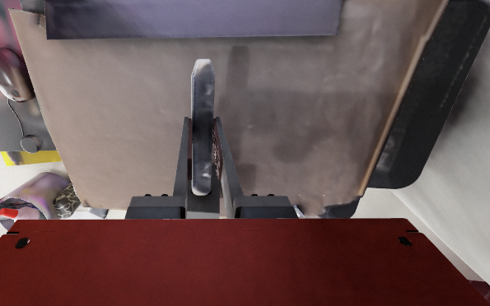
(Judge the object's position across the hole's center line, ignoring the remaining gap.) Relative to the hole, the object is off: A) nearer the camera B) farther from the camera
A
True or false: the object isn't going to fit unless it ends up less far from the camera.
False
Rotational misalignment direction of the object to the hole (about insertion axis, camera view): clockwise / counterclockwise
counterclockwise
